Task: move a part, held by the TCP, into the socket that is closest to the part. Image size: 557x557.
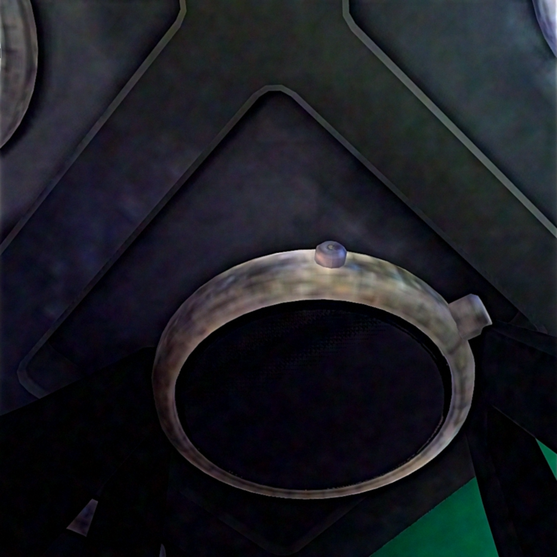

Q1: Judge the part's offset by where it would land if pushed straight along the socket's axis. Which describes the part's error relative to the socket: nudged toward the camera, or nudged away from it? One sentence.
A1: It's nudged toward the camera.
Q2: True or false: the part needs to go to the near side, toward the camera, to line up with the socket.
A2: False
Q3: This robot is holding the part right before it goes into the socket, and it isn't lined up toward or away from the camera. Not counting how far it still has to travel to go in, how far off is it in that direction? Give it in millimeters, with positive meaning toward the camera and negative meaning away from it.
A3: +3.9 mm
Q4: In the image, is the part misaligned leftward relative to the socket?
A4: No
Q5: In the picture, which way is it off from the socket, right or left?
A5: right
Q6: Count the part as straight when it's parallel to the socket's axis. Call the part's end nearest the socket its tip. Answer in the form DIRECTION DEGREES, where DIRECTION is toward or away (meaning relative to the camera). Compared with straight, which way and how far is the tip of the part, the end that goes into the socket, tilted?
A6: toward 12
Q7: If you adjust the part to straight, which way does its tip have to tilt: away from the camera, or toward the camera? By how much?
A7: Away from the camera, 12 degrees
